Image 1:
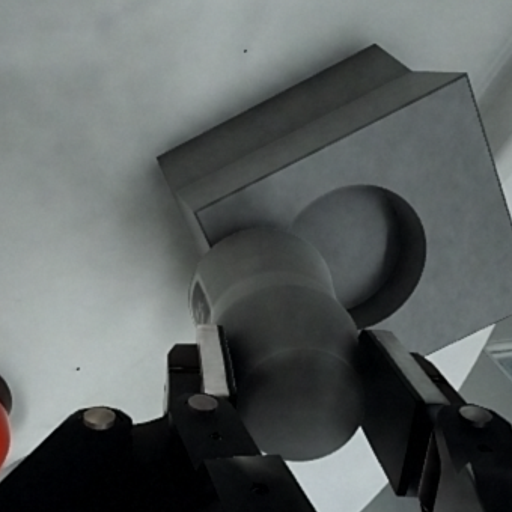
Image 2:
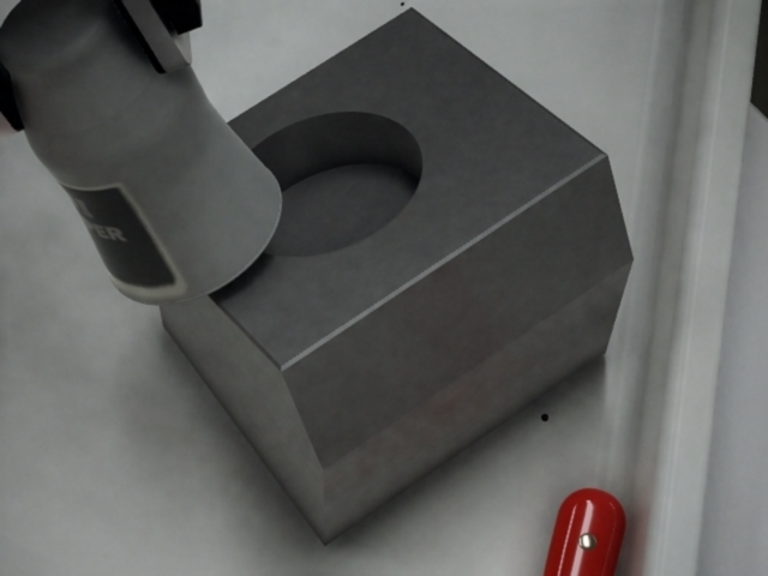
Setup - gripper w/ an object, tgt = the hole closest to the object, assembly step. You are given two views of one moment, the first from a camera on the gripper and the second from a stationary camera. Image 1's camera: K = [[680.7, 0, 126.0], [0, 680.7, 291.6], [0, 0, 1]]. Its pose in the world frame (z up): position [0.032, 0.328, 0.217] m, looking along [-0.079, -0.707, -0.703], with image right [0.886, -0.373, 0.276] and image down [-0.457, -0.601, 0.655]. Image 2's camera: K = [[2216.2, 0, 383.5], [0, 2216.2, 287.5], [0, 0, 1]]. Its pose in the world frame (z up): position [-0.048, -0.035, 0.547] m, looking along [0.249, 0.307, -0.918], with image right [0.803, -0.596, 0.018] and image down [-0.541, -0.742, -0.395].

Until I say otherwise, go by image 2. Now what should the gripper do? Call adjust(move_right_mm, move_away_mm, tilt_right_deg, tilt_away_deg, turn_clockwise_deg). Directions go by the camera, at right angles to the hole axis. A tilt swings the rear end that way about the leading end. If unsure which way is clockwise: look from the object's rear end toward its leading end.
adjust(31.9, 4.1, 8, 1, 0)

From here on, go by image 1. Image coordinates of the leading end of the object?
[260, 296]

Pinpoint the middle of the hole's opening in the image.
[352, 260]

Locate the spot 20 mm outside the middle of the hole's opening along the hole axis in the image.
[379, 279]

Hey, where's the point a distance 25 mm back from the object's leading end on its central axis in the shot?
[271, 329]

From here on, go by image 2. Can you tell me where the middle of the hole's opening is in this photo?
[321, 182]

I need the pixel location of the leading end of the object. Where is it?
[193, 229]

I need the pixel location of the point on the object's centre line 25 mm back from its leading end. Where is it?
[145, 158]

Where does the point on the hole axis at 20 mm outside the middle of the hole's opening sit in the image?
[298, 119]

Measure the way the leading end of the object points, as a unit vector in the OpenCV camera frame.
[0.37, 0.62, 0.69]

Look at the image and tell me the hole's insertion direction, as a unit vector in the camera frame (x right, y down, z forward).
[0.25, 0.68, 0.69]

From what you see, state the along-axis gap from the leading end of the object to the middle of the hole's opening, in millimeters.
4.7

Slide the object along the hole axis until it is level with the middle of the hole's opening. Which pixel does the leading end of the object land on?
[199, 243]

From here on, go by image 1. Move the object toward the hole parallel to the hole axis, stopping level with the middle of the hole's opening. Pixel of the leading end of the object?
[256, 292]

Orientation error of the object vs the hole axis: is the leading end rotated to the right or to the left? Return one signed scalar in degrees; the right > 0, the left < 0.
7

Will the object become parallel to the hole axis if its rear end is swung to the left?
no

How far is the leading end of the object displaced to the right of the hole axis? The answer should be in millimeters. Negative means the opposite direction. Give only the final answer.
-30.7

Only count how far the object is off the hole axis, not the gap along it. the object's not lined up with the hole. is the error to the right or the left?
to the left
